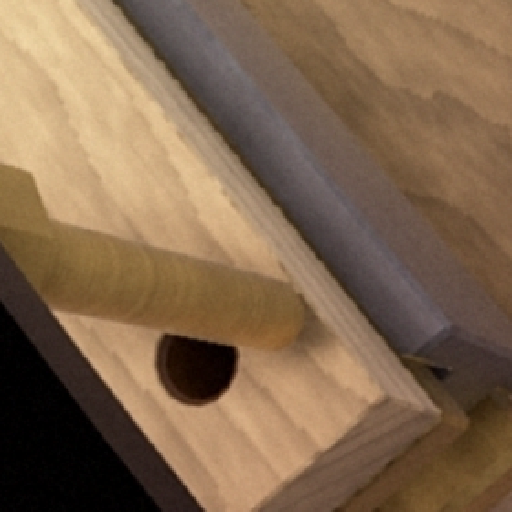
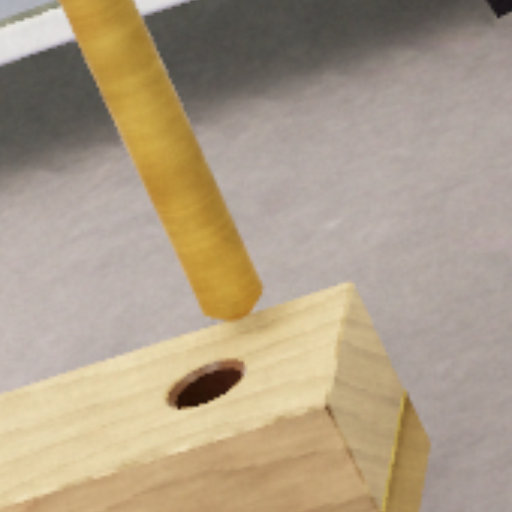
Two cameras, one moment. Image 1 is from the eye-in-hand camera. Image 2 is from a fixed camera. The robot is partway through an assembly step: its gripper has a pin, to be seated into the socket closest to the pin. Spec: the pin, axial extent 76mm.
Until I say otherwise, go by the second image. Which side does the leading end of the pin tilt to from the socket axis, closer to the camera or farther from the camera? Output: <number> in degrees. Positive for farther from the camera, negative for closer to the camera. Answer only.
3
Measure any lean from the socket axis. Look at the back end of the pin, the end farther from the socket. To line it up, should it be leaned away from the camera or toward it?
Away
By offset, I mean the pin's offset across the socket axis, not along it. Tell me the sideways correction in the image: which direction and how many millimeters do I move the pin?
Left, 5 mm
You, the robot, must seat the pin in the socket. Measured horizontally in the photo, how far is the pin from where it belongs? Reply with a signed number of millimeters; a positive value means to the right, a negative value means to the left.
+5 mm
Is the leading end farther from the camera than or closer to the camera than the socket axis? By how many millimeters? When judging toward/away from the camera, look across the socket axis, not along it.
7 mm farther
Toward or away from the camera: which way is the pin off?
Away from the camera
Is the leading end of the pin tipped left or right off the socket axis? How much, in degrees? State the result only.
1° left
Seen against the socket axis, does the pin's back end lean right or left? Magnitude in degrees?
1° right
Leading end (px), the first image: (277, 316)
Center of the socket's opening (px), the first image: (195, 359)
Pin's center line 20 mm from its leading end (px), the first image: (154, 288)
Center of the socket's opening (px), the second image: (205, 382)
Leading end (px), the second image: (238, 311)
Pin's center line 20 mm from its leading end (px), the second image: (154, 127)
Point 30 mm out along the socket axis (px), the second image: (65, 99)
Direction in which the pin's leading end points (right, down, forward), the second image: [0.41, 0.80, 0.45]
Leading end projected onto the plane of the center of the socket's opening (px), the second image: (246, 326)
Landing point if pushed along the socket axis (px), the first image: (286, 320)
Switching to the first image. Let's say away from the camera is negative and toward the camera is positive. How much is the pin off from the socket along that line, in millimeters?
+7 mm
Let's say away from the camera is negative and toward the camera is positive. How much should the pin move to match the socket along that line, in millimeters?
-7 mm
